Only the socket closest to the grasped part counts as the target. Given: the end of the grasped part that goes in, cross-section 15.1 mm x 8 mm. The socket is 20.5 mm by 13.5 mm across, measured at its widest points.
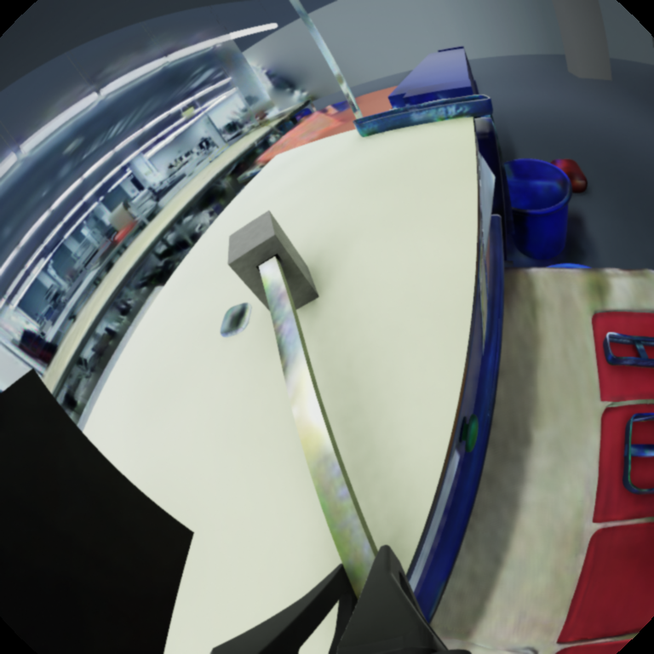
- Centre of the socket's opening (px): (270, 265)
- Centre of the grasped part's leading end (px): (269, 264)
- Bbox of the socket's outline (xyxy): [255, 253, 285, 277]
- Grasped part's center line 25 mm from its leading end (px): (275, 284)
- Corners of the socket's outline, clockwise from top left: (255, 266), (277, 253), (285, 265), (264, 277)
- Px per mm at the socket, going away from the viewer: 1.0
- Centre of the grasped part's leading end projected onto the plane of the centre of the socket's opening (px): (268, 259)
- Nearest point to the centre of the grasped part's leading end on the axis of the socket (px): (271, 270)
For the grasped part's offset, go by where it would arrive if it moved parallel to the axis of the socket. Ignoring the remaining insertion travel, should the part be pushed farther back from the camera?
Yes.
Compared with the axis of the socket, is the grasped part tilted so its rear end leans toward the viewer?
No
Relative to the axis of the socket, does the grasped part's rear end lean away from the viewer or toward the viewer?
Away
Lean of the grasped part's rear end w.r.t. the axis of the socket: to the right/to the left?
Right
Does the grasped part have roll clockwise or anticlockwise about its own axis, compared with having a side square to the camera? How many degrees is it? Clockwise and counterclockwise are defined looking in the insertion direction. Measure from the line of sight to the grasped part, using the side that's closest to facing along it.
17 degrees anticlockwise
